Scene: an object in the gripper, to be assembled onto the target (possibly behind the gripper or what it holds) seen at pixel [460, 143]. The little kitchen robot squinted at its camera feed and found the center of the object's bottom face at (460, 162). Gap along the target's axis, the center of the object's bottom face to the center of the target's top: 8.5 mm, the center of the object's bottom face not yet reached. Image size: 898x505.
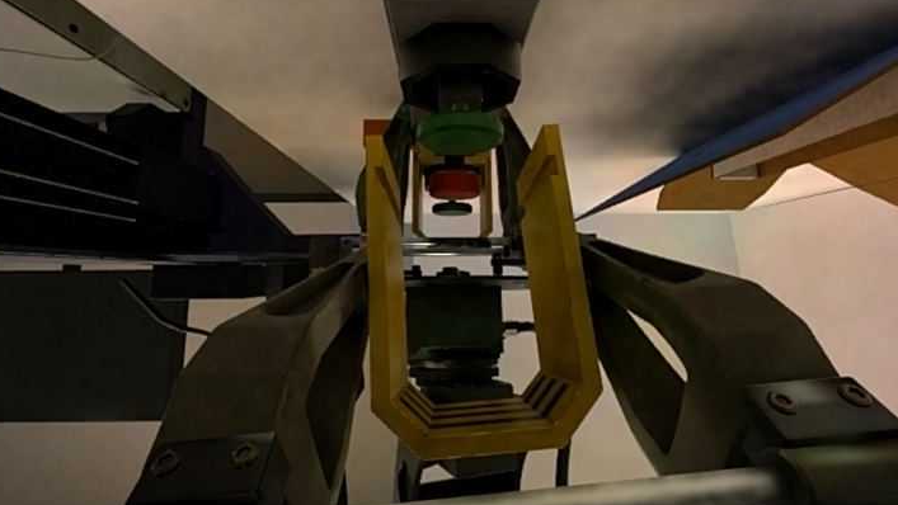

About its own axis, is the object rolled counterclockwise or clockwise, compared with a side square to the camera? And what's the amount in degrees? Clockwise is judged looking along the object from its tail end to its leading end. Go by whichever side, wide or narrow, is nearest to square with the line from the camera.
clockwise, 4°

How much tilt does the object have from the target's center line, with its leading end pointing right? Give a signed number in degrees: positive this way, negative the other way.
-4

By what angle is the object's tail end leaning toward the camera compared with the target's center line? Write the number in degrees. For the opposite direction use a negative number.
8

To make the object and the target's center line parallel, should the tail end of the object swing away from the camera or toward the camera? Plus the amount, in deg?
away, 8°

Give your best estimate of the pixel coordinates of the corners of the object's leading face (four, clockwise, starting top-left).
(365, 135), (558, 123), (527, 182), (388, 192)

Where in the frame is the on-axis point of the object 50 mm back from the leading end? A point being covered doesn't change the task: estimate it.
(472, 303)

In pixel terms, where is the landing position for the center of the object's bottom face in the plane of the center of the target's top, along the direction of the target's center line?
(459, 140)
